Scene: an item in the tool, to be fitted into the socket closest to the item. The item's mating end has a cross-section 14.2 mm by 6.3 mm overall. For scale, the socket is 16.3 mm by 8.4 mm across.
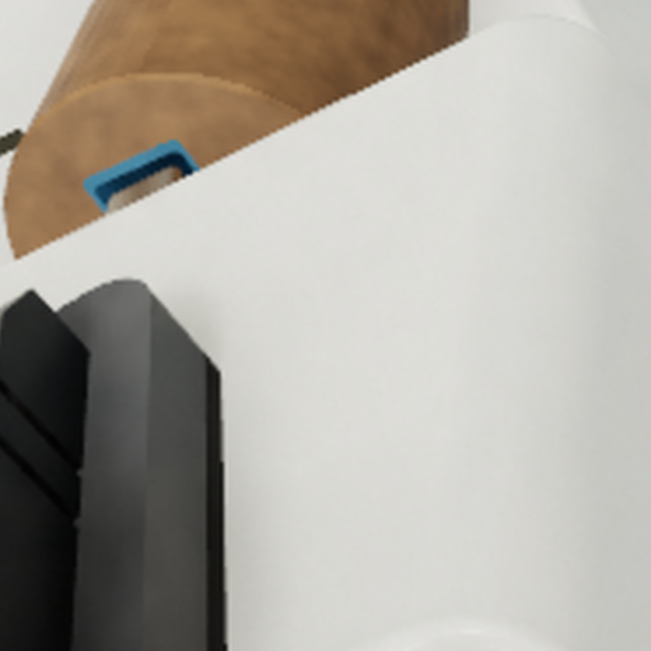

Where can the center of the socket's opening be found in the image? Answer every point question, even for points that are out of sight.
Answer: [195, 248]
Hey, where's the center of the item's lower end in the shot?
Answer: [198, 246]
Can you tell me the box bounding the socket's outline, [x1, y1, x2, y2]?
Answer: [91, 149, 298, 341]
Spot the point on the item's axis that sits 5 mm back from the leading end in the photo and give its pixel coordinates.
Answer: [187, 288]
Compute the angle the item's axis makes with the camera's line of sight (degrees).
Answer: 39 deg
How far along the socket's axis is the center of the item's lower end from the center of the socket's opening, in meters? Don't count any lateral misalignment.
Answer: 0.0046 m
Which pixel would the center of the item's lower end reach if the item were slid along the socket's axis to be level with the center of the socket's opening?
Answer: [212, 209]
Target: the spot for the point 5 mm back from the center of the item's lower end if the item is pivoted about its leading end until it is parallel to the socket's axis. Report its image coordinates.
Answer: [182, 287]
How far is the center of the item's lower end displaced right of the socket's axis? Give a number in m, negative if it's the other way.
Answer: 0.0001
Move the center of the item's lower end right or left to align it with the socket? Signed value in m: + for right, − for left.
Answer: -0.0001
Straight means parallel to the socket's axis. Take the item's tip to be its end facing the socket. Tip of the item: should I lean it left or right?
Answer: Right.
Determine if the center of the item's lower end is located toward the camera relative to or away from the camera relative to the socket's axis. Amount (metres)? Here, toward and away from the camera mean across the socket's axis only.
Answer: Toward, 0.0041 m
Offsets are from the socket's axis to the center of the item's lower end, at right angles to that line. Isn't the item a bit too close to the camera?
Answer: Yes
